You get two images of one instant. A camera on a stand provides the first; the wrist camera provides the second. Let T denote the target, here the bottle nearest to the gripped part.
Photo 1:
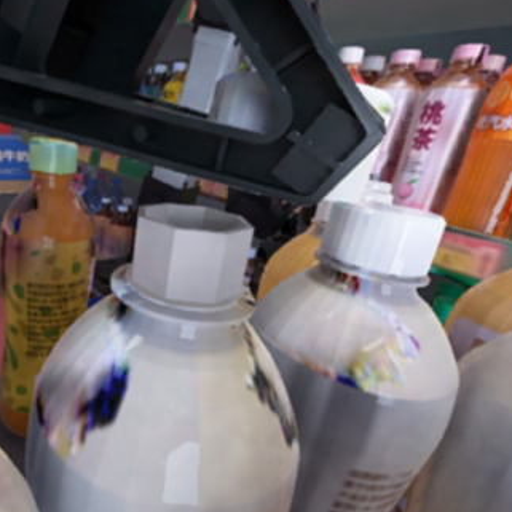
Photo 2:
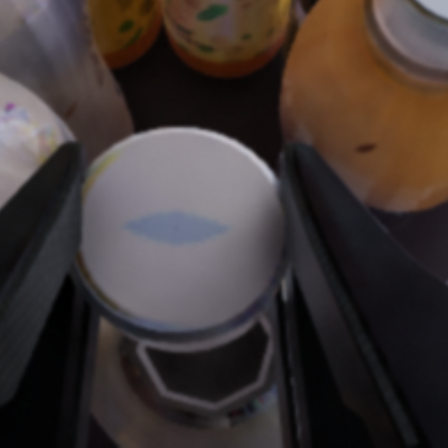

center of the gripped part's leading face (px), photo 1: (271, 185)
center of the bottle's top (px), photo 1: (193, 216)
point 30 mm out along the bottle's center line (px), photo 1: (218, 64)
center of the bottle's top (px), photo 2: (208, 344)
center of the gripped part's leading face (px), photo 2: (183, 256)
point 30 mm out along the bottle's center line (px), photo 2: (207, 340)
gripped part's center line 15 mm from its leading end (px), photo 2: (177, 234)
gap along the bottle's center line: 8.8 mm
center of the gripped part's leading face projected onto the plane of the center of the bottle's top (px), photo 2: (185, 263)
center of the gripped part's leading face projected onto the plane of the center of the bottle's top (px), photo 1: (262, 227)
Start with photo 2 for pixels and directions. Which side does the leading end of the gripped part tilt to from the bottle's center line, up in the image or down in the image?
down
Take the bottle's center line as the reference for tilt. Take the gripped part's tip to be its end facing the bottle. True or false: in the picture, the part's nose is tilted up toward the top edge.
False
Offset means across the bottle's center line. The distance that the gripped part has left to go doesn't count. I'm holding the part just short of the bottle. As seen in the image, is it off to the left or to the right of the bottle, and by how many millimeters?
To the left, 3.7 mm
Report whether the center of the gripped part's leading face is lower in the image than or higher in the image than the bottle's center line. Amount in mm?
higher, 13.9 mm
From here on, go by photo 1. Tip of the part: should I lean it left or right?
Right.
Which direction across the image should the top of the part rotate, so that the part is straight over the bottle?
Left
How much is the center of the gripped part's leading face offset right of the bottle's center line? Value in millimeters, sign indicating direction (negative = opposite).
14.4
